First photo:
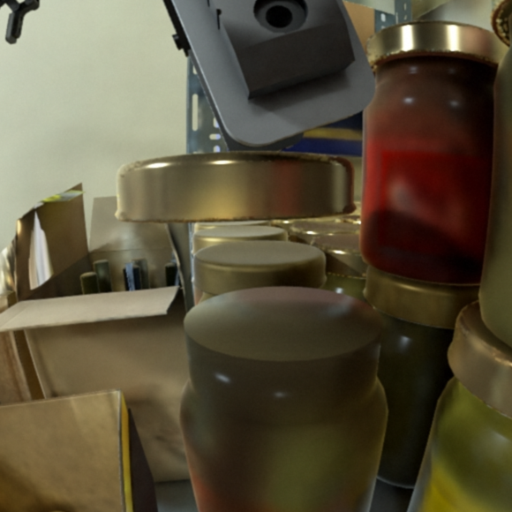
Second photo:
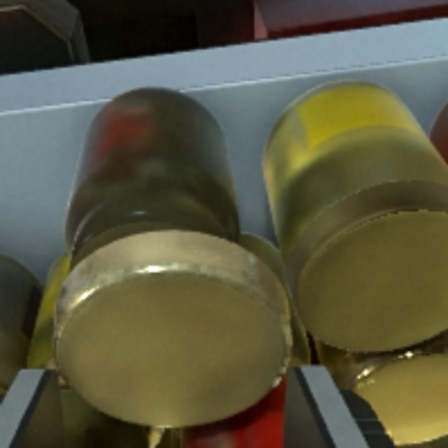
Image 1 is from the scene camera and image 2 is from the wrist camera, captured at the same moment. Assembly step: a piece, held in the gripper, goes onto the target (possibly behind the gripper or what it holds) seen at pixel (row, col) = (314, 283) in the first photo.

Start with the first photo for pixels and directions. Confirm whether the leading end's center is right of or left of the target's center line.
left

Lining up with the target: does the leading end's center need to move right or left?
right

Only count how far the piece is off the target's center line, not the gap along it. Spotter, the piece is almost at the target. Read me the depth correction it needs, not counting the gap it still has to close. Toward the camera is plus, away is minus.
+5.0 mm

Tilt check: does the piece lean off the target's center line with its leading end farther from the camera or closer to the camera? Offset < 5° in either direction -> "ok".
ok

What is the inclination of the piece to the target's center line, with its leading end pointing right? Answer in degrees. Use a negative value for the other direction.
+0.1
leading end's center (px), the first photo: [235, 209]
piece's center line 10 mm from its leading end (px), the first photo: [235, 163]
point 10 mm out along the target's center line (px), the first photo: [283, 269]
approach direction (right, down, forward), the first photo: [-0.01, 0.94, 0.35]
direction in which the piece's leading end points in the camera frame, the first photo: [-0.01, 0.94, 0.35]
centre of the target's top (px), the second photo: [150, 291]
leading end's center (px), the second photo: [171, 325]
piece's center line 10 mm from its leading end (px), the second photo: [172, 359]
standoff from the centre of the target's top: 22.5 mm
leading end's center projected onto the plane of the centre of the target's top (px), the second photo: [171, 261]
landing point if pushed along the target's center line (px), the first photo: [238, 307]

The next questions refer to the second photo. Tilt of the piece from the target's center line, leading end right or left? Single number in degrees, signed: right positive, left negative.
-0.2
